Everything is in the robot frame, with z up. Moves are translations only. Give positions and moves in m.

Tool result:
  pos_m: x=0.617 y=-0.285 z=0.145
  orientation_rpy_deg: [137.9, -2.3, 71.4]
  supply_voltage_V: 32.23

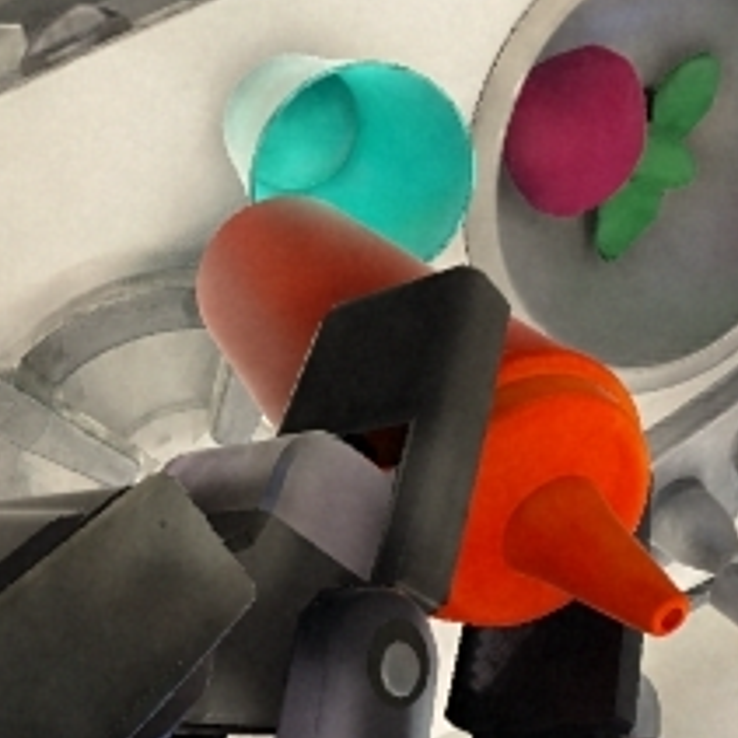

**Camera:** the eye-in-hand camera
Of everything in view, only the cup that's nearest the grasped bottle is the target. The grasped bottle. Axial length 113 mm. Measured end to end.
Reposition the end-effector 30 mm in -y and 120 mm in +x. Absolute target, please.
x=0.737 y=-0.315 z=0.145
